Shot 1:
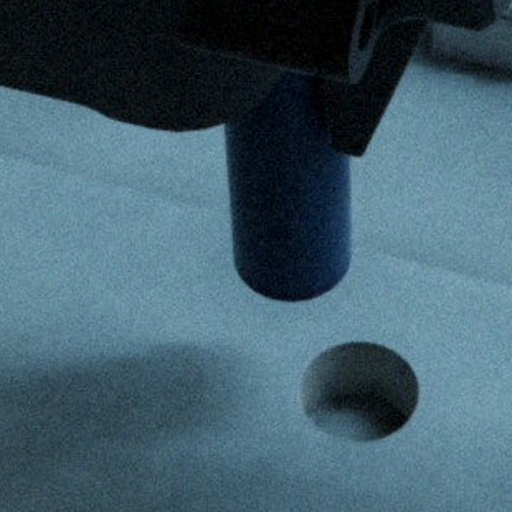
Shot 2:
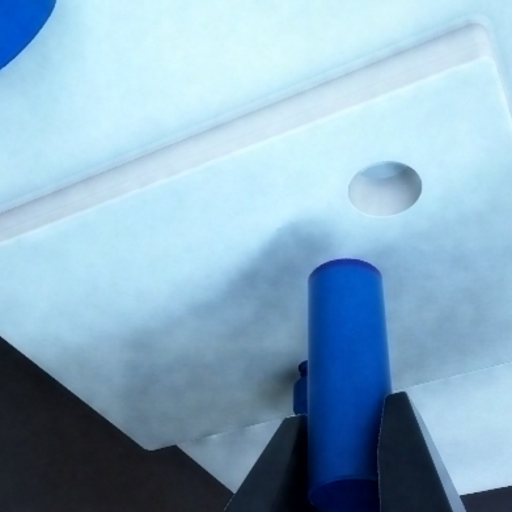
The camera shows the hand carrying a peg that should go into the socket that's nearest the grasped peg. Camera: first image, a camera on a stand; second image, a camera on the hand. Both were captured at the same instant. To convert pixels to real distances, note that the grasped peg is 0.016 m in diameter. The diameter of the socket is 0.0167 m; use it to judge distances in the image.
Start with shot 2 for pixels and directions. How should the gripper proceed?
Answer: Move the peg 10 mm to the right and 1 mm toward the viewer. Then push it straight in.
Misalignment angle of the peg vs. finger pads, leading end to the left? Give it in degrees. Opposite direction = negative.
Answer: 1
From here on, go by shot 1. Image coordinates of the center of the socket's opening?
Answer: (358, 390)
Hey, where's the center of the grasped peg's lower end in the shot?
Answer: (292, 255)
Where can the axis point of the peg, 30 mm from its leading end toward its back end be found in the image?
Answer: (286, 116)
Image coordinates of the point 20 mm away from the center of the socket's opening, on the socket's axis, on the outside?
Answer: (359, 311)
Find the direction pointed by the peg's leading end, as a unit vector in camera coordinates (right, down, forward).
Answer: [0.09, 0.55, 0.83]
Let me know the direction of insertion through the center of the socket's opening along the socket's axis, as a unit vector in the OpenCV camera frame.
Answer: [0.08, 0.54, 0.84]
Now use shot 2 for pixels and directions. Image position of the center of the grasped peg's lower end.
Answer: (345, 282)
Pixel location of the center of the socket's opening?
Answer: (384, 190)
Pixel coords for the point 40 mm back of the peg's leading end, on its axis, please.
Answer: (352, 451)
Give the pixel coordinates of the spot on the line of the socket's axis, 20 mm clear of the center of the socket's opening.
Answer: (392, 254)
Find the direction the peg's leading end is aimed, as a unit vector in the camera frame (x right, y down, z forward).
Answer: [0.01, -0.79, 0.62]
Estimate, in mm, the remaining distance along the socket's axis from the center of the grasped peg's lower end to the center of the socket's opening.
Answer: 26 mm
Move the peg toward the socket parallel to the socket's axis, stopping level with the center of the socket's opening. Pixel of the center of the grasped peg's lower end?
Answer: (339, 198)
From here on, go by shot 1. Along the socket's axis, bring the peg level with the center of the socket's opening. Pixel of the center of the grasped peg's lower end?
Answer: (294, 360)
